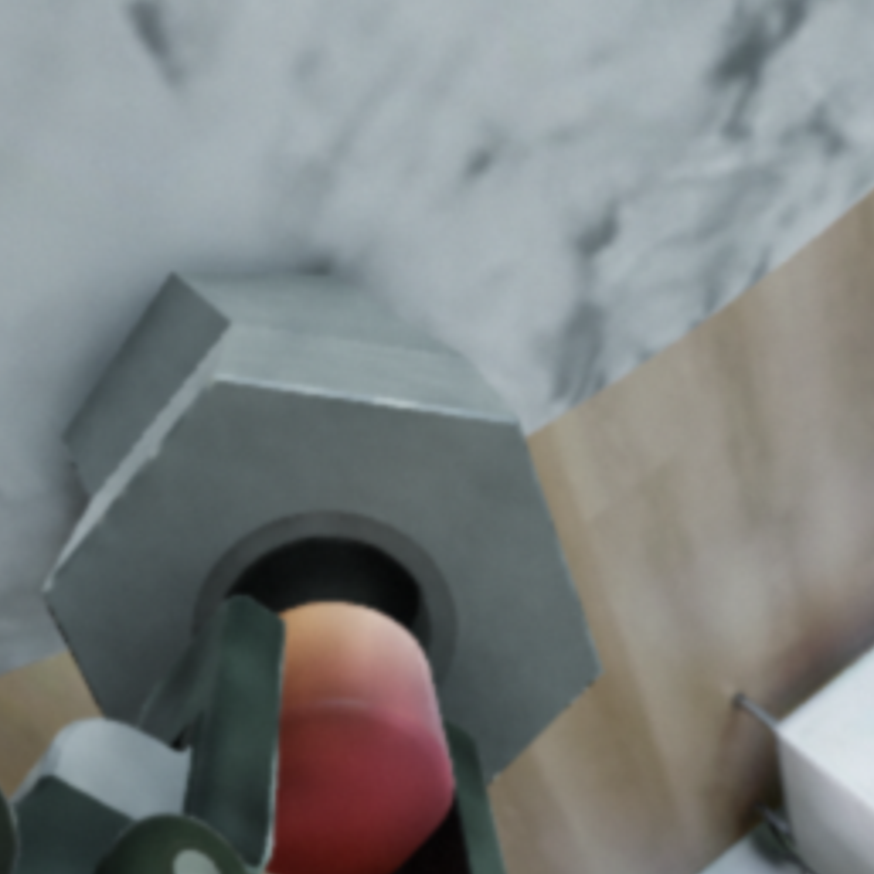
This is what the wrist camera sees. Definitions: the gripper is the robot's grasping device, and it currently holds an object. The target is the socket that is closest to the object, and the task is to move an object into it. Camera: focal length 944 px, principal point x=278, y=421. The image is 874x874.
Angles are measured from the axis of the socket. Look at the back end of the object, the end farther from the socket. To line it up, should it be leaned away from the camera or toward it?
Toward it
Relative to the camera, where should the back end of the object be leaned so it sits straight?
Toward the camera
